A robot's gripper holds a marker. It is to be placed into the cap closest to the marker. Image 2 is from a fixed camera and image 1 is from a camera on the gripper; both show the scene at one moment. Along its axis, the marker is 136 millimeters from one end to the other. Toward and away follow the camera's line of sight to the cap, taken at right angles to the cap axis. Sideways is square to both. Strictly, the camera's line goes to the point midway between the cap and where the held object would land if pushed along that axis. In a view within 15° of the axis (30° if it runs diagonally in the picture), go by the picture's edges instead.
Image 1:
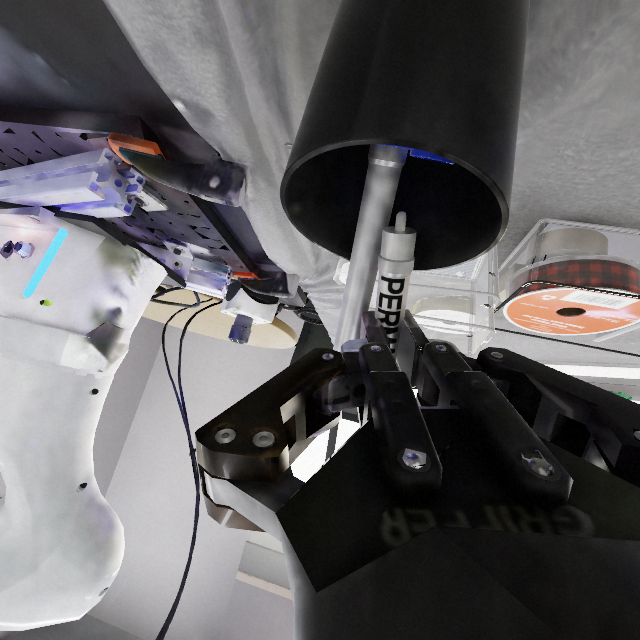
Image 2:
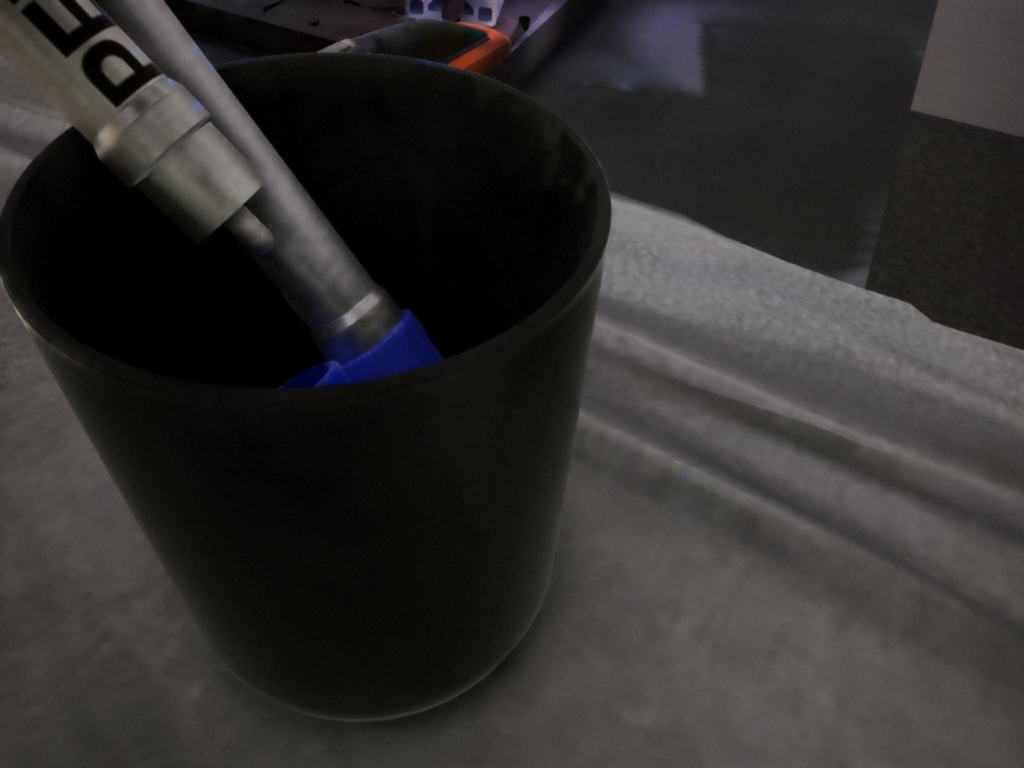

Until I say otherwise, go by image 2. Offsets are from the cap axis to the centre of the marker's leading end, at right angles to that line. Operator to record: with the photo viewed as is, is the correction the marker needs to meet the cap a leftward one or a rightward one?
Leftward

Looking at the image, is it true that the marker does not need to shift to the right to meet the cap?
Yes

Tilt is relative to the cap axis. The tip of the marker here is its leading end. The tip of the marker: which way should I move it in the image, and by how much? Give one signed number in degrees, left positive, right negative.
10°

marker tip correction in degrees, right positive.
-10

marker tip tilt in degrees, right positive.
10

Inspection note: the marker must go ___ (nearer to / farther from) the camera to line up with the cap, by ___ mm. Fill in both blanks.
Farther from, 5 mm

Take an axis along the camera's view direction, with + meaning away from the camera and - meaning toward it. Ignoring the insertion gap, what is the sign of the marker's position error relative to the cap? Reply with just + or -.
-
